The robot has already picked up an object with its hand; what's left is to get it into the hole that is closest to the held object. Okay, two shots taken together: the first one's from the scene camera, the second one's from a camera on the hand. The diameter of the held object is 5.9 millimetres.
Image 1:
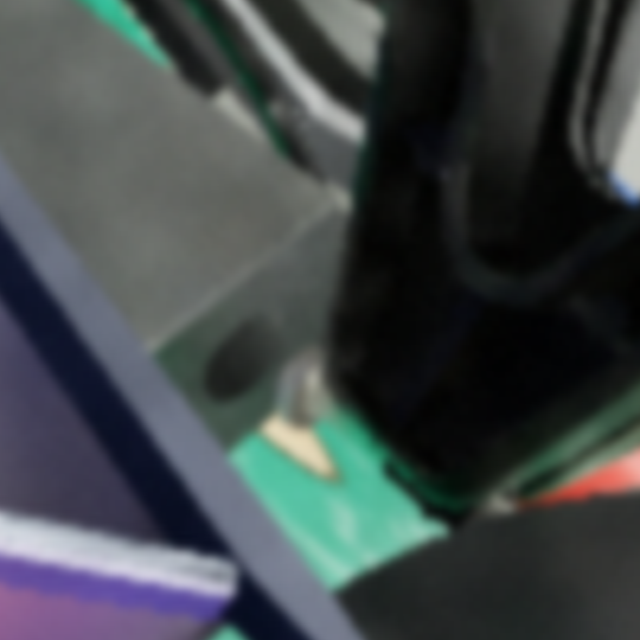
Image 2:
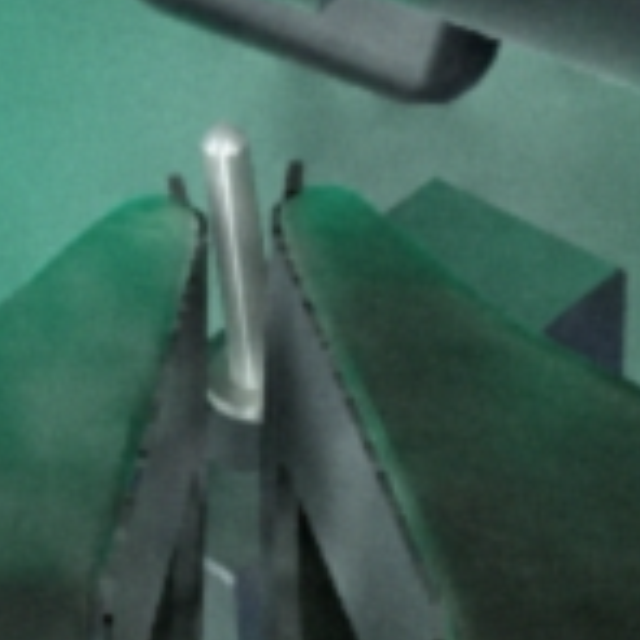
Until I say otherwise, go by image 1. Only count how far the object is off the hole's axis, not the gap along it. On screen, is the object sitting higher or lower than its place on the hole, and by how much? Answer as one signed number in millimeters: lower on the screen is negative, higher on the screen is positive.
+1 mm
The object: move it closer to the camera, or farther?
Farther
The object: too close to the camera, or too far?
Too close
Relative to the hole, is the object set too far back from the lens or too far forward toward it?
Too far forward toward the lens, 1 mm.
